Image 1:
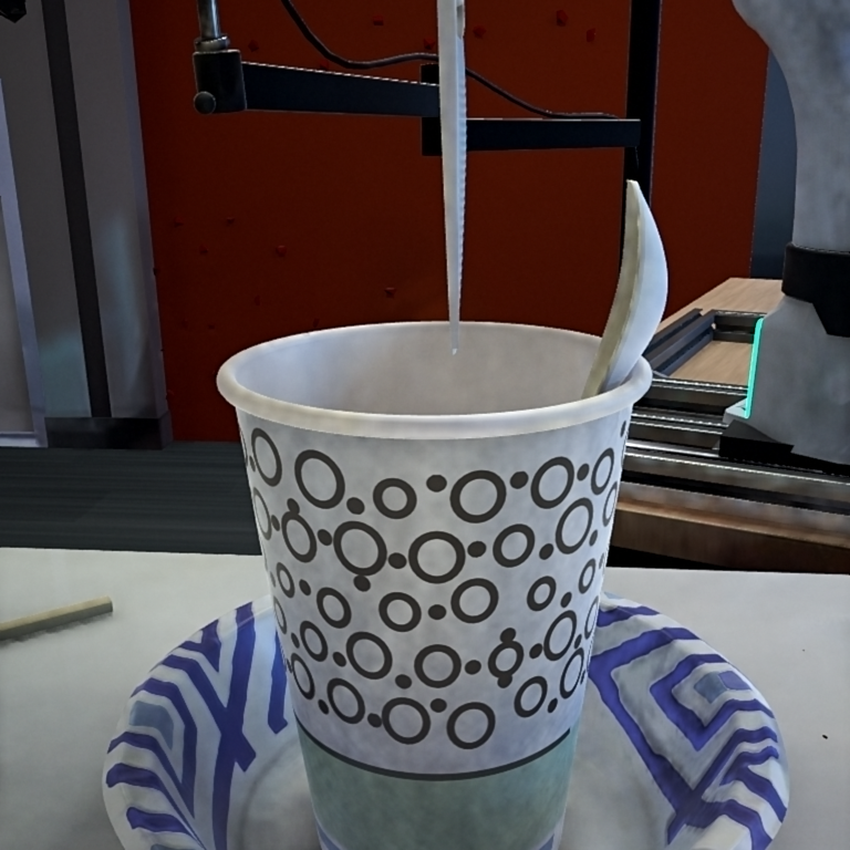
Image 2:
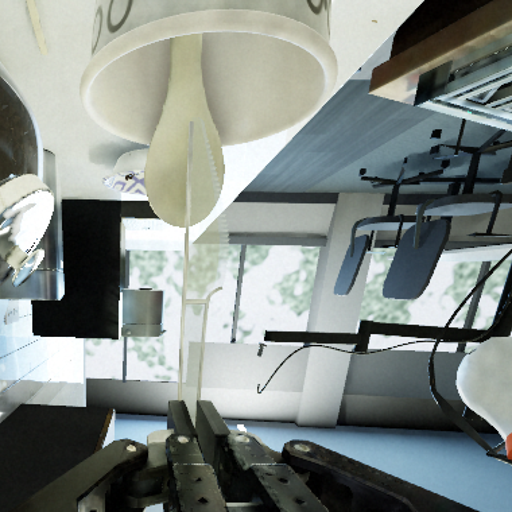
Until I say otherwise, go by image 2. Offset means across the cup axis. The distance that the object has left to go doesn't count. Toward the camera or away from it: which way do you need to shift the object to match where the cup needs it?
Toward
